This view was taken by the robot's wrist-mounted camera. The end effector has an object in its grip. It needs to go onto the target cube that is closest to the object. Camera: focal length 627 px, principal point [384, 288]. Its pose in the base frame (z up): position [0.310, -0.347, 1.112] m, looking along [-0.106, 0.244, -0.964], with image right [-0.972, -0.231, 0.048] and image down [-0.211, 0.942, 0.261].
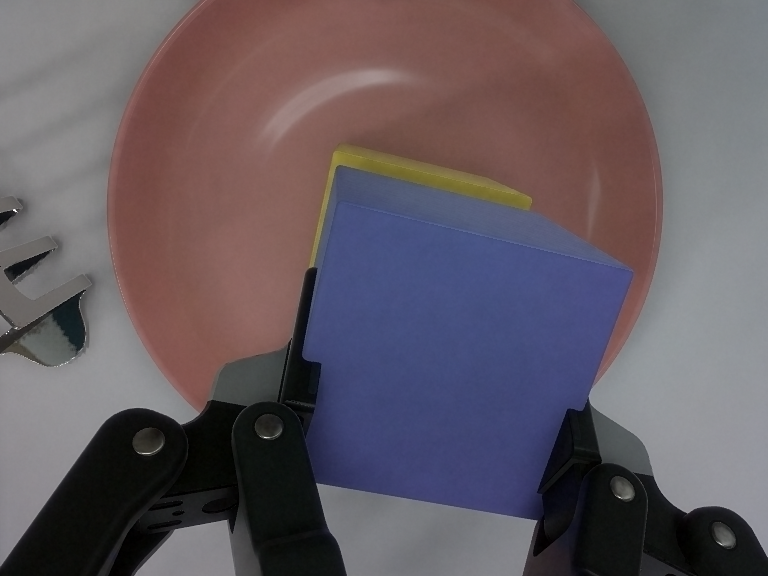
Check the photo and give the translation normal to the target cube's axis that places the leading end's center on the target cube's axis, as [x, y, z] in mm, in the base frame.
[1.3, -2.6, 0.0]
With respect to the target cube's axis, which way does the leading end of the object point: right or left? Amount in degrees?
1° left
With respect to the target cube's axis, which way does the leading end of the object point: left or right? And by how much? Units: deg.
1° left
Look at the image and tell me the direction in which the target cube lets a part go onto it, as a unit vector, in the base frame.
[0.00, 0.00, -1.00]
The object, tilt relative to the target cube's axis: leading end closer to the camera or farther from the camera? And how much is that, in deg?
3° closer
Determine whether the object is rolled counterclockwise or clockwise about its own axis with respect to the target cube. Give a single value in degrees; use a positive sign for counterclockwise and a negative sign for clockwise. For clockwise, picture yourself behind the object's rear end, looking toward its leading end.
-1
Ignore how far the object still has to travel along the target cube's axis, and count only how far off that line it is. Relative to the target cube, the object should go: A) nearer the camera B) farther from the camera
A
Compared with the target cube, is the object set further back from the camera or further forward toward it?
Further back
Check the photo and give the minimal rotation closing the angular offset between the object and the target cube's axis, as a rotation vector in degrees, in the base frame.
[2, 2, 0]
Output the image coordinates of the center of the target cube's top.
[410, 274]
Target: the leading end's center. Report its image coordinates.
[413, 287]
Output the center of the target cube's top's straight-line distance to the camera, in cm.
18.5 cm
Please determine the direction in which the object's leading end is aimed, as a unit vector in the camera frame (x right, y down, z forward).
[-0.07, -0.30, 0.95]
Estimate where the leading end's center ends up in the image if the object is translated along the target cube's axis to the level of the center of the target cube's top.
[412, 283]
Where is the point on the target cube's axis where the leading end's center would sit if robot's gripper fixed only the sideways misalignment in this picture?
[411, 278]
